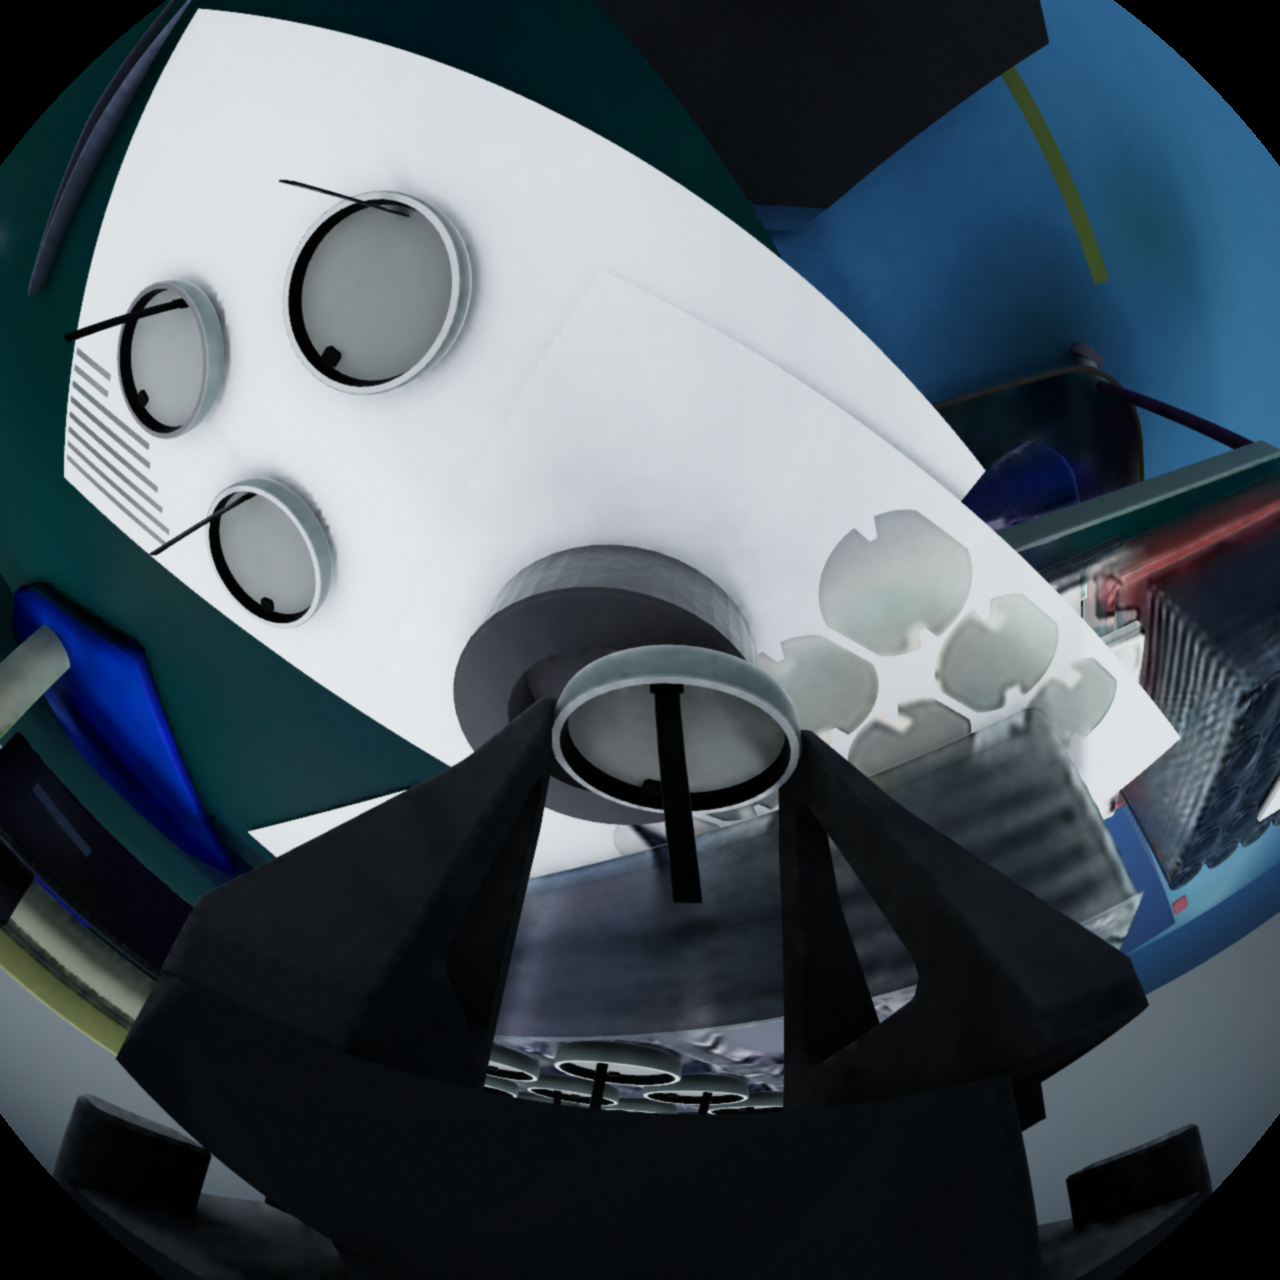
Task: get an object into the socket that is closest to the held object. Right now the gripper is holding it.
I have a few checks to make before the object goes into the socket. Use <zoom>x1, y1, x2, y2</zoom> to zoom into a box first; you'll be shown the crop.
<zoom>390, 350, 1170, 1130</zoom>
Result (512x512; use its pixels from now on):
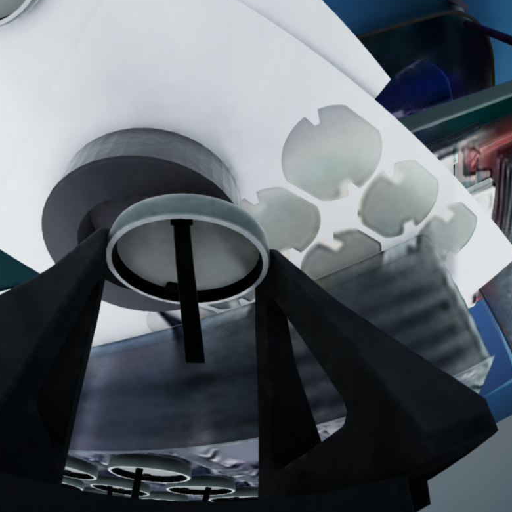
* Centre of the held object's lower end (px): (188,243)
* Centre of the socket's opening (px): (140,249)
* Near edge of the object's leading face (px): (201,190)
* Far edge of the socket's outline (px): (137,290)
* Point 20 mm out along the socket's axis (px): (132,289)
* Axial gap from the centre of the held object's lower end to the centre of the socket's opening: 17 mm

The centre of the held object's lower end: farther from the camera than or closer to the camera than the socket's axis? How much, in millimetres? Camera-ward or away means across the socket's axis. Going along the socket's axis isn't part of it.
Closer, 22 mm

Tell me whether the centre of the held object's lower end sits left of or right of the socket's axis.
Right

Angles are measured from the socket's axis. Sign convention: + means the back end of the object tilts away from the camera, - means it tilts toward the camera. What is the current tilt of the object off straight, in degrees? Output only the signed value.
+11
